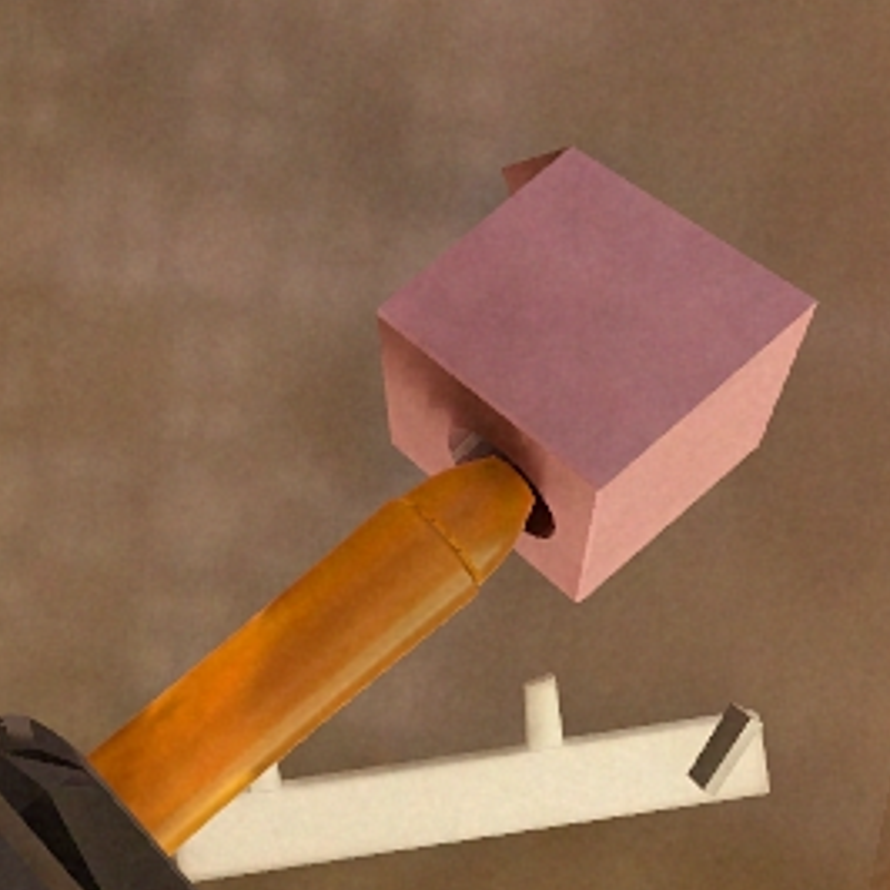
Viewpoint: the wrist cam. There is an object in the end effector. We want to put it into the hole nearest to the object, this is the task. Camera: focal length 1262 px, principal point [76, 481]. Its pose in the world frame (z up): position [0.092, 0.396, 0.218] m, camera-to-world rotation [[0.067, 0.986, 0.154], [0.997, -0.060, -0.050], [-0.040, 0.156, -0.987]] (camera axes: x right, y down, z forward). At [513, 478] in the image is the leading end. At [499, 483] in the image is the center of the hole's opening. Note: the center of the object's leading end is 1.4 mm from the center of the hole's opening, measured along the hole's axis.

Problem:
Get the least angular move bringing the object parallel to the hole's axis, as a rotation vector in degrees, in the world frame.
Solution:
[-4, -3, -1]
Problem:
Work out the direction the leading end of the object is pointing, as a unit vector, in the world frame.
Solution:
[-0.58, 0.80, -0.14]
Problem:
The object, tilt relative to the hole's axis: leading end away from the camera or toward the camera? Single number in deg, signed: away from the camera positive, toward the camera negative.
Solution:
-5
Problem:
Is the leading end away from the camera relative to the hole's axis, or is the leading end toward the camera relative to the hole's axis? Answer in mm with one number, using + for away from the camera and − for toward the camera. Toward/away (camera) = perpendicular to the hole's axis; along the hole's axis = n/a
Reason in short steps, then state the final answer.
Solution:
Leading end at [513, 478], hole at [499, 483]
Gap along the axis ≈ 1.4 mm
Pushed straight in, it lands at [522, 470]
Its miss has a component of 25.5 px toward the camera
Scale that way ≈ 3.09 px/mm
Offset = 25.5 / 3.09 = 8.3 mm
=> -8.3
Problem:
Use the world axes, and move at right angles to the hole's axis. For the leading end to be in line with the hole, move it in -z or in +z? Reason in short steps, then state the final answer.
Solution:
Move down in the image ≈ -0.6 mm, along [0.74, 0.60, 0.30]
Move away from the camera ≈ 8.3 mm, along [0.37, 0.01, -0.93]
z: -0.6 × 0.3 + 8.3 × -0.93 = -7.9 mm
=> -z
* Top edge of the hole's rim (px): [449, 431]
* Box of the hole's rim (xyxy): [447, 428, 554, 538]
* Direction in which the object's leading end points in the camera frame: [0.76, -0.64, 0.01]
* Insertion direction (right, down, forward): [0.77, -0.63, 0.09]
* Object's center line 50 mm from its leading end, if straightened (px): [165, 778]
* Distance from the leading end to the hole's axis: 8.3 mm
